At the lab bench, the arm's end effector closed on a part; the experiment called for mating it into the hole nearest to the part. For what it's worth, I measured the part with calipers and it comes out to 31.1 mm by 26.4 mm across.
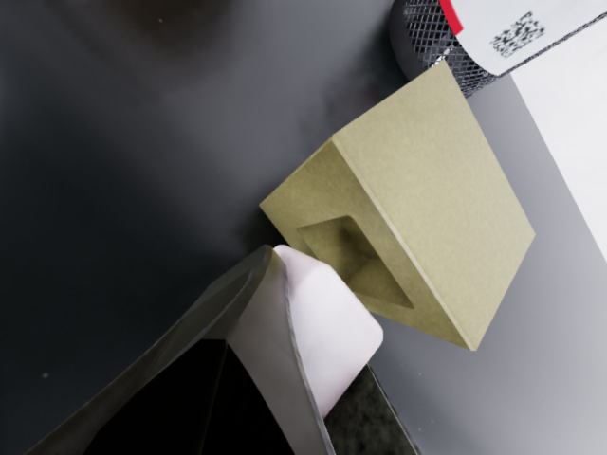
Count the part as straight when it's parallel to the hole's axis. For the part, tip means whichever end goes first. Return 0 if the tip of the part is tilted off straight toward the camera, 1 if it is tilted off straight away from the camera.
0

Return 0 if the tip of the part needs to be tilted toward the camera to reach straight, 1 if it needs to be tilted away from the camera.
1

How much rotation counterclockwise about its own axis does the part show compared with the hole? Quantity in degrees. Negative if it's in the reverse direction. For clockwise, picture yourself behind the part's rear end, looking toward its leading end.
-6

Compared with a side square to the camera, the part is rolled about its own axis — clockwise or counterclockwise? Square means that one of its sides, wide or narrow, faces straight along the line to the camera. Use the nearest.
Clockwise

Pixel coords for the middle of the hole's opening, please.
(343, 261)

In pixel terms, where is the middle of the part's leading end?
(326, 279)

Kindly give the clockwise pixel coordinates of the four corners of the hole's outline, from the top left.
(295, 228), (350, 214), (417, 310), (340, 287)

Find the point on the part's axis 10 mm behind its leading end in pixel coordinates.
(301, 306)

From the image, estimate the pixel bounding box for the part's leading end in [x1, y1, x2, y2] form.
[282, 241, 389, 334]

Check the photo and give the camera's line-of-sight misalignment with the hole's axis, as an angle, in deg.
67

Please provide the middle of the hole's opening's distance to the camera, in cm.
6.5 cm

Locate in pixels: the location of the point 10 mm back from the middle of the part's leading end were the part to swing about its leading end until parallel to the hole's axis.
(301, 305)

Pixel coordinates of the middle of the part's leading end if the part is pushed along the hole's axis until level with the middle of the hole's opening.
(344, 261)
